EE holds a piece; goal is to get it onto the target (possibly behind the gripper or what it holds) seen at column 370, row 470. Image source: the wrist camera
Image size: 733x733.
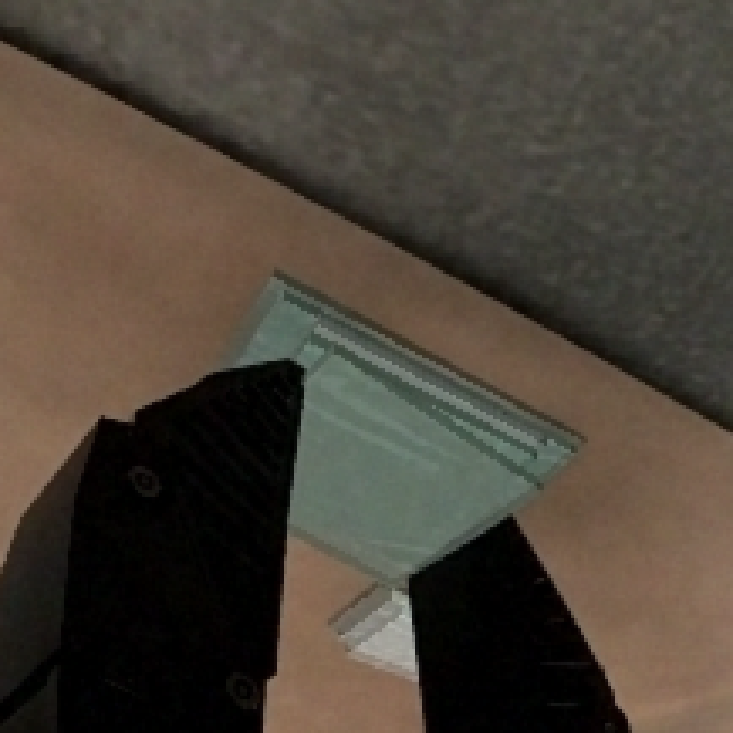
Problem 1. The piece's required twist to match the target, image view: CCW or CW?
CCW

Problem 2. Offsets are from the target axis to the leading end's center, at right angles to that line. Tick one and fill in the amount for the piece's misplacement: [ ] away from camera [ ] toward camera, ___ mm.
Toward camera, 6.4 mm

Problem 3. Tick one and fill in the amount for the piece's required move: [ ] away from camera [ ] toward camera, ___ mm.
Away from camera, 6.4 mm

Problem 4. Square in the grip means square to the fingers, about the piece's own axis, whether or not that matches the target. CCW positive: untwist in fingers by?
-2°

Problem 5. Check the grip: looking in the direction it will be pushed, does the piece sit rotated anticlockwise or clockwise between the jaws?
It sits rotated anticlockwise between the jaws.
